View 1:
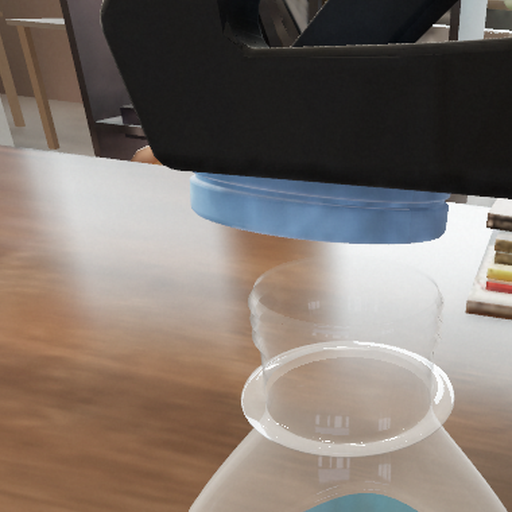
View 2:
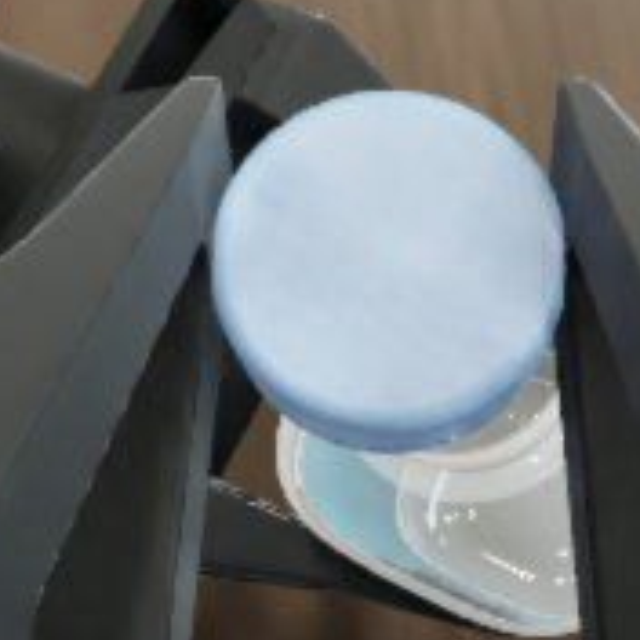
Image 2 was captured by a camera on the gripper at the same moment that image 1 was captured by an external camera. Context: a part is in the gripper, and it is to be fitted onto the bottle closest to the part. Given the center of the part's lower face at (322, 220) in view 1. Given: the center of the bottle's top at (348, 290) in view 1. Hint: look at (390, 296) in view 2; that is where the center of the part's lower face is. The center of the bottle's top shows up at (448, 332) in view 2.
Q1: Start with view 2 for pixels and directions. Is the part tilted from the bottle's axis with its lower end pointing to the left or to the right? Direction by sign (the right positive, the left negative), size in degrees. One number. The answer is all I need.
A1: -9

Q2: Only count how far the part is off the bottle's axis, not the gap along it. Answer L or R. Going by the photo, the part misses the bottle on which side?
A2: L

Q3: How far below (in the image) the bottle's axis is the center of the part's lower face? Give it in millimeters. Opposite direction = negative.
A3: -1.6

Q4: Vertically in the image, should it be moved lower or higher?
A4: Lower
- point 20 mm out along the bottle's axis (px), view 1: (348, 132)
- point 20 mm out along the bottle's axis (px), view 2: (418, 286)
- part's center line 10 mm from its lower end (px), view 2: (389, 268)
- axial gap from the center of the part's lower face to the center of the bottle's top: 10.4 mm
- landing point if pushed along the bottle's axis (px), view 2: (408, 319)
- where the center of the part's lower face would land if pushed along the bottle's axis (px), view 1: (324, 298)

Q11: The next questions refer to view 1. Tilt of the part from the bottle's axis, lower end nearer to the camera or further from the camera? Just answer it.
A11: nearer

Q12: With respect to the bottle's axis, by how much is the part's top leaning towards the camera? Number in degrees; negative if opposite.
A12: -8
